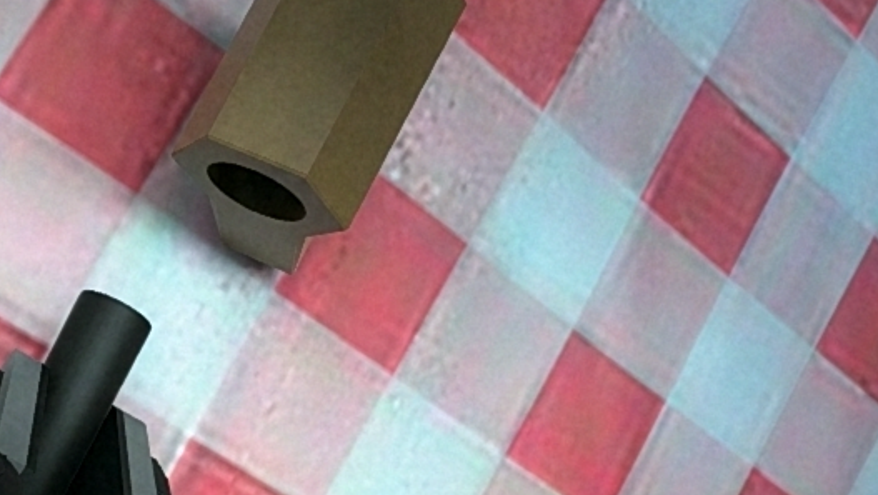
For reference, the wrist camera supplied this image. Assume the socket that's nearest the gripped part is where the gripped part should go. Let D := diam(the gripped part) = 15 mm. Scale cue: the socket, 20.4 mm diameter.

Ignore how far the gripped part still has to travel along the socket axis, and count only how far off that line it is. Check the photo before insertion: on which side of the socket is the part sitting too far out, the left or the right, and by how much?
The left, 12.6 mm
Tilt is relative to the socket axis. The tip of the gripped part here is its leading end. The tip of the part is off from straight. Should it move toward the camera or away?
toward
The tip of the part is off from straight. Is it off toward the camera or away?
away
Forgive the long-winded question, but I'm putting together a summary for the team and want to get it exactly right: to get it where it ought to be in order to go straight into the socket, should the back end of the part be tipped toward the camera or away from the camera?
Away
